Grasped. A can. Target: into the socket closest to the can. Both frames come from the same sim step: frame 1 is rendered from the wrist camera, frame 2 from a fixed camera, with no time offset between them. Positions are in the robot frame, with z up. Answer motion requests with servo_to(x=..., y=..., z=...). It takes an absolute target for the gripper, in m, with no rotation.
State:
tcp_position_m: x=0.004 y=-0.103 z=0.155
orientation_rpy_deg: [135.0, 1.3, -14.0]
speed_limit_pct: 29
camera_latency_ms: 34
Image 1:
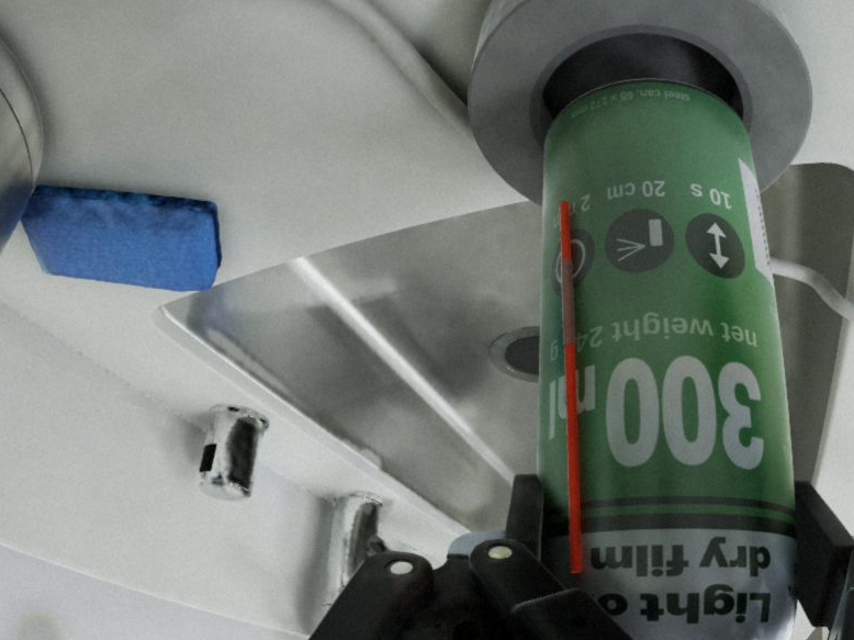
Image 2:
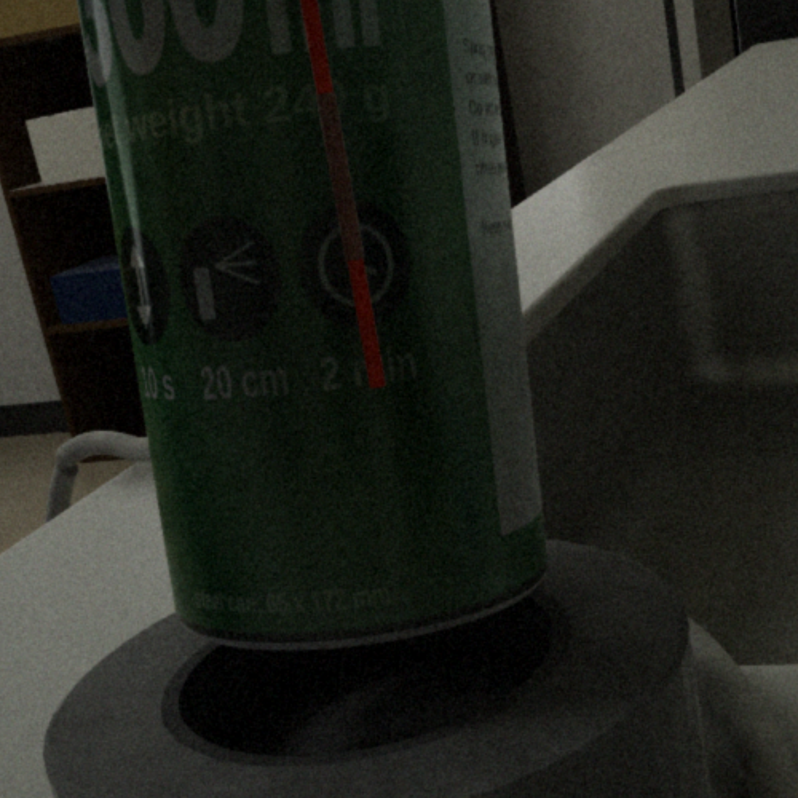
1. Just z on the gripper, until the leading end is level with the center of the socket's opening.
servo_to(x=0.004, y=-0.103, z=0.146)

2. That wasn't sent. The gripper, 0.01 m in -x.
servo_to(x=-0.006, y=-0.103, z=0.155)
